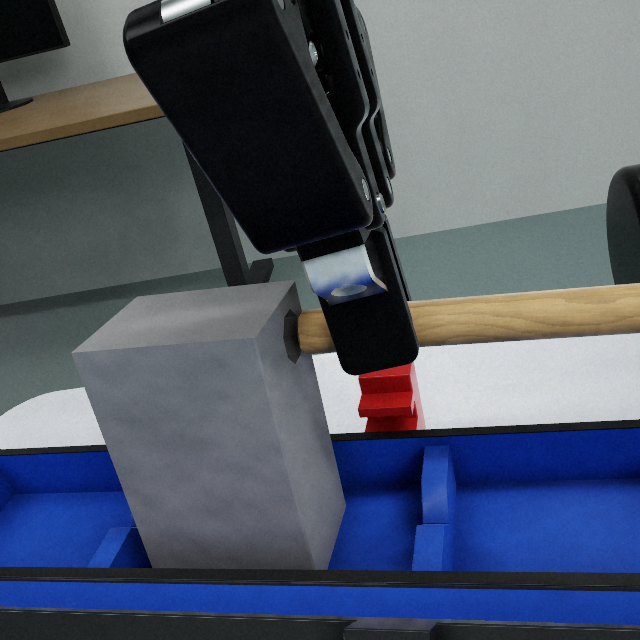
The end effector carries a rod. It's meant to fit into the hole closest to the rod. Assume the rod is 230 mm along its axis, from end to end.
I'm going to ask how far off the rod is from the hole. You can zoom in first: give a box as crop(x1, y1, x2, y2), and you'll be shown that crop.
crop(240, 270, 360, 390)
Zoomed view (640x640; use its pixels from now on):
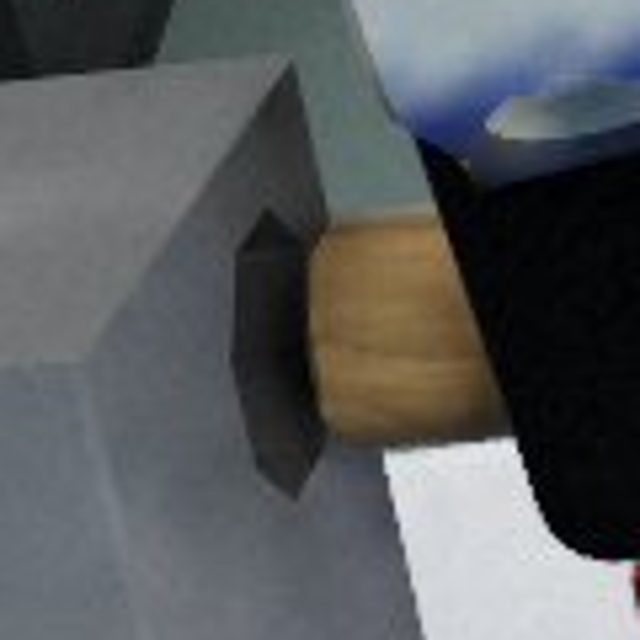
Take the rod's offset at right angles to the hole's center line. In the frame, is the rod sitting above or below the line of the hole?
Above
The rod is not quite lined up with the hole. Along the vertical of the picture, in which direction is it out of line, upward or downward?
Upward
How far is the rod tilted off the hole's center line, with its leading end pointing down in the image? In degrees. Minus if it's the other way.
-1
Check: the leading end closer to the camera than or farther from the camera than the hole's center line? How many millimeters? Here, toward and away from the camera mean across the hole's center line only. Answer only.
5 mm farther
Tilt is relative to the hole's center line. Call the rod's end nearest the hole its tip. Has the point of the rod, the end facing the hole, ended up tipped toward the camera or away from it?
Toward the camera
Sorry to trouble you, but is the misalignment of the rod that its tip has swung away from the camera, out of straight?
No
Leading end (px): x=330, y=332
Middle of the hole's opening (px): x=281, y=354
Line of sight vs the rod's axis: 75 deg
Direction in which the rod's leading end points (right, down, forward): [-0.97, 0.07, 0.23]
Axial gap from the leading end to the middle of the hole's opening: 1 mm
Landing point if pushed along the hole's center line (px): x=309, y=333
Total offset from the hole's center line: 5 mm
